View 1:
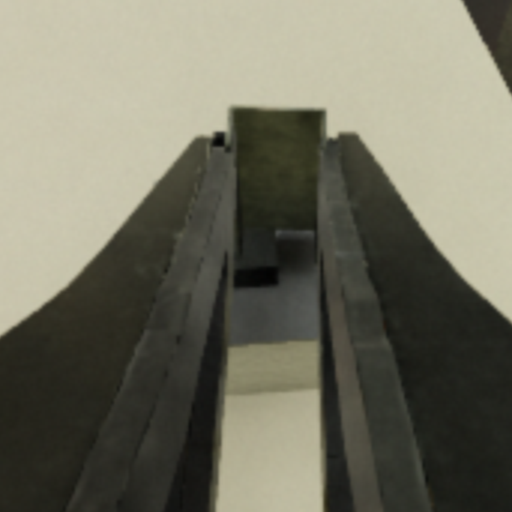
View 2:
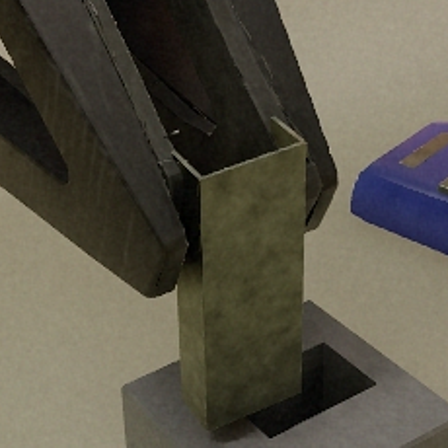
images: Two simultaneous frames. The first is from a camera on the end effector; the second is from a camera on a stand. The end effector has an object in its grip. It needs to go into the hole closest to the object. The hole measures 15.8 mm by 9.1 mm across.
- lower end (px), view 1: [278, 244]
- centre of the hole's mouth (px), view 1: [226, 257]
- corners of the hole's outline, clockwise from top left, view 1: [177, 231], [275, 224], [278, 285], [174, 293]
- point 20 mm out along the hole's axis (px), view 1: [212, 208]
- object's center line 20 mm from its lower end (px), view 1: [277, 181]
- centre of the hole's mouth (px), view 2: [298, 388]
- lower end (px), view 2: [241, 396]
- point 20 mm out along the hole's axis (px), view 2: [297, 244]
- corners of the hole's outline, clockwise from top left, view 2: [219, 392], [323, 341], [378, 384], [269, 439]
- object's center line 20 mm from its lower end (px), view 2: [239, 257]
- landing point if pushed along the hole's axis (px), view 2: [242, 418]
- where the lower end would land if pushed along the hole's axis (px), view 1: [279, 251]
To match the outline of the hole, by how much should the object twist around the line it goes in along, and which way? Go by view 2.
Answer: Anticlockwise, 5.4°.
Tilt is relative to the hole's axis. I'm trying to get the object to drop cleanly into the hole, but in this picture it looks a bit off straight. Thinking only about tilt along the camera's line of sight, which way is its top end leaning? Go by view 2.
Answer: Toward the camera
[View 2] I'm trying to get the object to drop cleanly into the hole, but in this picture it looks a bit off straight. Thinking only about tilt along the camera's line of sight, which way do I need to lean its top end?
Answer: Away from the camera
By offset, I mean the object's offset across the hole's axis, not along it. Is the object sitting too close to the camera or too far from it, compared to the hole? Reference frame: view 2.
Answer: Too close
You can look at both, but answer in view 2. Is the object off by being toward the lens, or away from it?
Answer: Toward the lens, 5.5 mm.
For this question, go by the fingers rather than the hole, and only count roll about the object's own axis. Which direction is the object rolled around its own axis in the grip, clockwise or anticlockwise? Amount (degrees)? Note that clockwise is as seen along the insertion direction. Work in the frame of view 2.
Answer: clockwise, 0.9°
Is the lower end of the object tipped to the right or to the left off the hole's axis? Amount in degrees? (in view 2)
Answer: left, 0.9°
